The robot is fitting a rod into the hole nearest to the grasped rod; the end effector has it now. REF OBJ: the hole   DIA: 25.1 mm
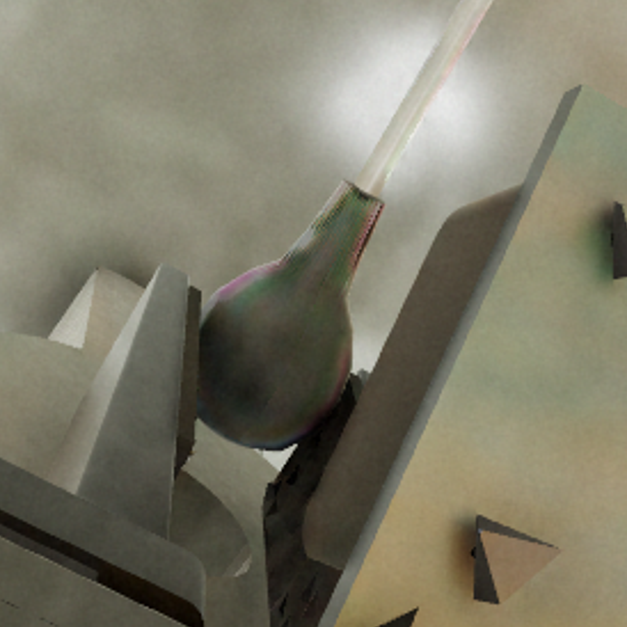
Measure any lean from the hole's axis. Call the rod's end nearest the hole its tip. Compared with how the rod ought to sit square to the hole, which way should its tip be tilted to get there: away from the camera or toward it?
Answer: Away from the camera
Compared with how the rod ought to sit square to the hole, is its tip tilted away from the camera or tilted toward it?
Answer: Toward it
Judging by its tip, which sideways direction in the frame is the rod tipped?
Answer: Right
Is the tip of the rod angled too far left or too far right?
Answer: Too far right
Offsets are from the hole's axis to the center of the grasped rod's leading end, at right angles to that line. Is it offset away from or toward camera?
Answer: Toward
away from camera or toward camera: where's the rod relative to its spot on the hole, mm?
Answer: toward camera, 1.8 mm
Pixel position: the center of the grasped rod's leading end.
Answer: (224, 431)
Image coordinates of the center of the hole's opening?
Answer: (171, 508)
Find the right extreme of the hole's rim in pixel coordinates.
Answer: (249, 566)
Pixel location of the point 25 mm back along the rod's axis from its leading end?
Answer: (323, 263)
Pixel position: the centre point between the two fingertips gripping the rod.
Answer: (232, 399)
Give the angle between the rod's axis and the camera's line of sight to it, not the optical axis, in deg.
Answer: 72.1
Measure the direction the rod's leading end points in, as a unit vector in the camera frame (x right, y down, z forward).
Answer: [-0.50, 0.85, 0.15]
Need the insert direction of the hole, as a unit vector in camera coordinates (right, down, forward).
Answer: [-0.58, 0.79, 0.19]
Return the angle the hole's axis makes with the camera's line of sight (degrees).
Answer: 65.7
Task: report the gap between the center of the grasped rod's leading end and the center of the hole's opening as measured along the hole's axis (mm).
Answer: 13.5
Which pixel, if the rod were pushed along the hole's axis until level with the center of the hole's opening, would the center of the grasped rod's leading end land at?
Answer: (165, 511)
